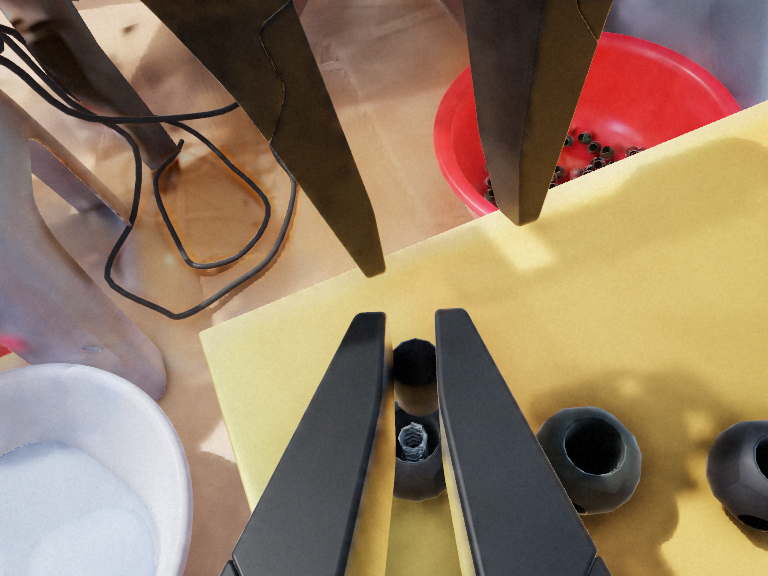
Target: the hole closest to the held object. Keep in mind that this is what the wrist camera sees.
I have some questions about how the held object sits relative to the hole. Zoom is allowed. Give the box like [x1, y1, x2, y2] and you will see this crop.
[330, 320, 500, 490]
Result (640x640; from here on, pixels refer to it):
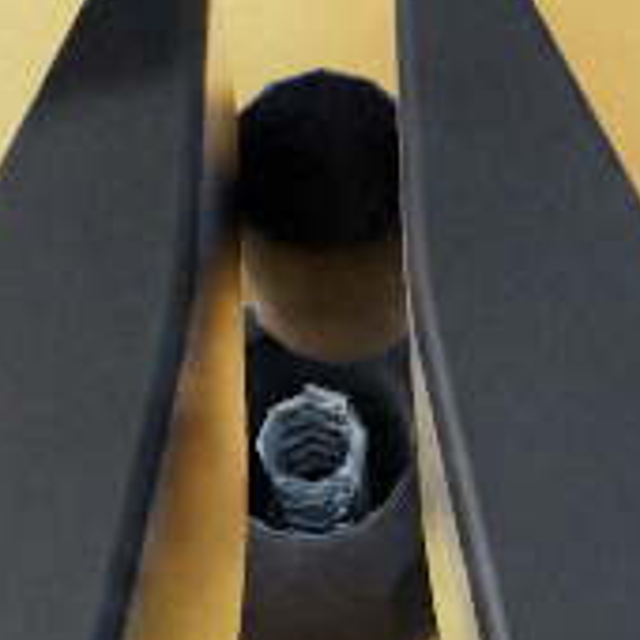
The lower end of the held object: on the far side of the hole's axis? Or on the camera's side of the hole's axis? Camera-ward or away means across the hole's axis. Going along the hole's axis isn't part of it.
Far side
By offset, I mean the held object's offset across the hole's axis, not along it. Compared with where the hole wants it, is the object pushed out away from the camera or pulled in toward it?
Pushed out
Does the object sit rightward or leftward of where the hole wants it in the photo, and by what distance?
Rightward, 2.2 mm
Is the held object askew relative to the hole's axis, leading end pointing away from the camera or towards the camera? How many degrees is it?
0°
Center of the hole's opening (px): [309, 431]
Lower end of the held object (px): [339, 280]
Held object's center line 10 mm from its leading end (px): [325, 183]
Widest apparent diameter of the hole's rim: 205 px
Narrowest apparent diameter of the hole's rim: 200 px
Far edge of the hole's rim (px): [296, 333]
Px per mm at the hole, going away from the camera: 22.0
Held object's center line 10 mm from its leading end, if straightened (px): [328, 181]
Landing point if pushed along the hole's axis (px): [347, 349]
